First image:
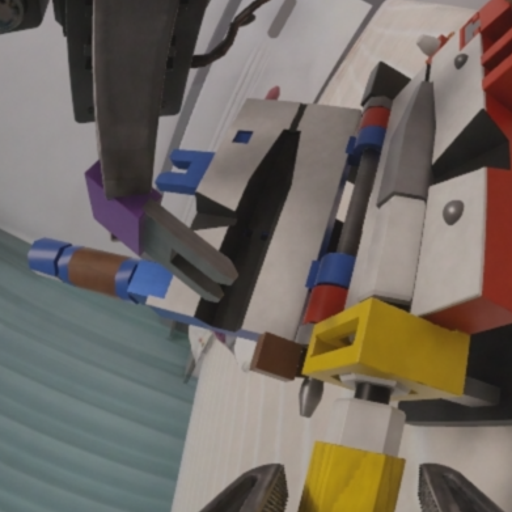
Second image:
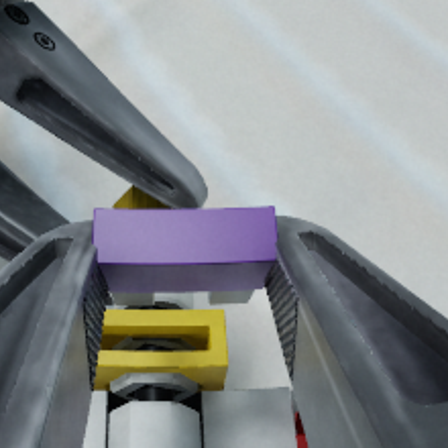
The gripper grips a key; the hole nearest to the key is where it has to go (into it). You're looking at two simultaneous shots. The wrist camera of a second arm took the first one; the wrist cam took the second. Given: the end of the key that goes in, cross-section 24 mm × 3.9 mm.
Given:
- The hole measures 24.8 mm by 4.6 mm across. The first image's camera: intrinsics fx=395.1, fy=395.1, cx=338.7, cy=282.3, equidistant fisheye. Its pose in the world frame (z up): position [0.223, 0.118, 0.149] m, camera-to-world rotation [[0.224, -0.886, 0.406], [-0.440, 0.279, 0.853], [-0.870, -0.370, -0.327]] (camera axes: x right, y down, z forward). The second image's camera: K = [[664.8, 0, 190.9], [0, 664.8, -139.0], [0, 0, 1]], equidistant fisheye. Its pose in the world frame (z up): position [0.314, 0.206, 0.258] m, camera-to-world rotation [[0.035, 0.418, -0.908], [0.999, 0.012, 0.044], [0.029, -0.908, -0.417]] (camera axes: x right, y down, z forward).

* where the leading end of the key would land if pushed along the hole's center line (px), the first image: (326, 328)
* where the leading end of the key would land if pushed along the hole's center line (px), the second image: (178, 353)
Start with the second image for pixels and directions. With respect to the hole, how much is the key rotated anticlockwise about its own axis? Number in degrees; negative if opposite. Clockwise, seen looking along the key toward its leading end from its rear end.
0
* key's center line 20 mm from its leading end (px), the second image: (182, 275)
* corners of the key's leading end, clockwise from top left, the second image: (119, 292), (241, 290), (242, 303), (119, 305)
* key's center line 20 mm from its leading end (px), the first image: (163, 240)
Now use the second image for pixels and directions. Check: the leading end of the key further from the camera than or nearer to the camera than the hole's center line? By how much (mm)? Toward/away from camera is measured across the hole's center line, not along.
3.7 mm nearer
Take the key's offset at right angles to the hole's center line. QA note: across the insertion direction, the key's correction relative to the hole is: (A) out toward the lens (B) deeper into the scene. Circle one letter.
B
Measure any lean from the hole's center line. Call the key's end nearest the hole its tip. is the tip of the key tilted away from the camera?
yes
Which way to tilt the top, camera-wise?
Away from the camera.
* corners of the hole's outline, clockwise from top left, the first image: (315, 335), (359, 316), (353, 344), (310, 357)
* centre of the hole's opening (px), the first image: (332, 339)
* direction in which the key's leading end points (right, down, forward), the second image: [-0.03, 0.76, 0.65]
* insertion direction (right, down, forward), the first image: [0.87, 0.37, 0.33]
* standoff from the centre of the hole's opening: 27.5 mm
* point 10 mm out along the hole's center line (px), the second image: (152, 320)
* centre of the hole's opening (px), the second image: (153, 338)
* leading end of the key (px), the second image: (181, 299)
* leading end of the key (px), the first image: (227, 290)
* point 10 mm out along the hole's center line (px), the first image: (295, 325)
